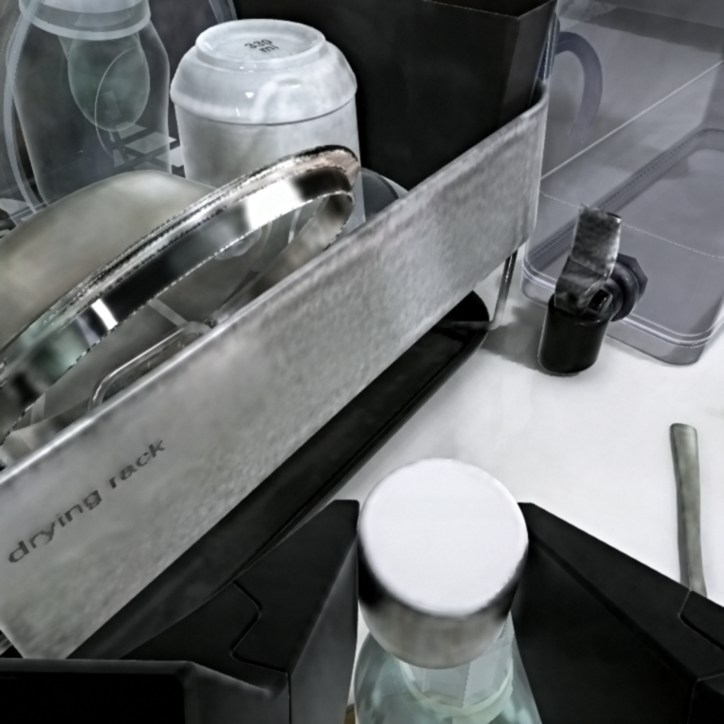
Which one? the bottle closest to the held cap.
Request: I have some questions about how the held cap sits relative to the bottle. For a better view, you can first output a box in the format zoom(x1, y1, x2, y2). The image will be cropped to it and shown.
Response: zoom(240, 384, 580, 724)
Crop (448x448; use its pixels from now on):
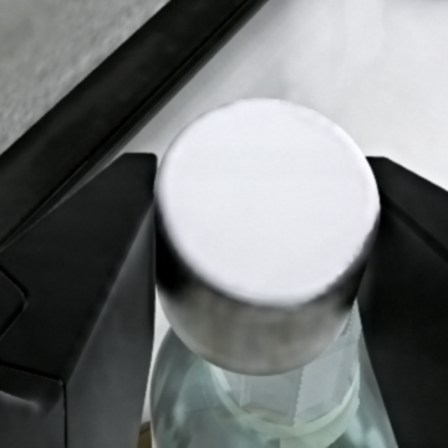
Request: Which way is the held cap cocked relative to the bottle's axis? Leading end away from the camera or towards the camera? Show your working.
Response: Leading end at (254, 274)
20 mm back along its center line: (265, 195)
If it were straight, that would be at (263, 172)
The difference has a component of 20.9 px towards the camera
At about 8.32 px/mm, that's 20.9 / 8.32 = 2.5 mm
Its tail end leans asin(2.5 / 20) = 7° that way, so its leading end points away from the camera
So: Away
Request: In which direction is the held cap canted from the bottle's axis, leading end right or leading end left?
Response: Left
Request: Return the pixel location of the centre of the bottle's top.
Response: (295, 290)
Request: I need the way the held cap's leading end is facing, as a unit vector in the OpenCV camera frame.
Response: [0.02, 0.65, 0.76]
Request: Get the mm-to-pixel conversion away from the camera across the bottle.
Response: 7.7
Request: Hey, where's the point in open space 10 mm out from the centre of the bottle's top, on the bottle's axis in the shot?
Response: (301, 245)
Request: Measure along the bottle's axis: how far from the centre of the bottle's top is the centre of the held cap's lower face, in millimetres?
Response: 3.6 mm
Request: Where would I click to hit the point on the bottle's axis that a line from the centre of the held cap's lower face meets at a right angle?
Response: (297, 274)
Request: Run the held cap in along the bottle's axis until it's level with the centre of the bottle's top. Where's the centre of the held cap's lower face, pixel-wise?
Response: (252, 289)
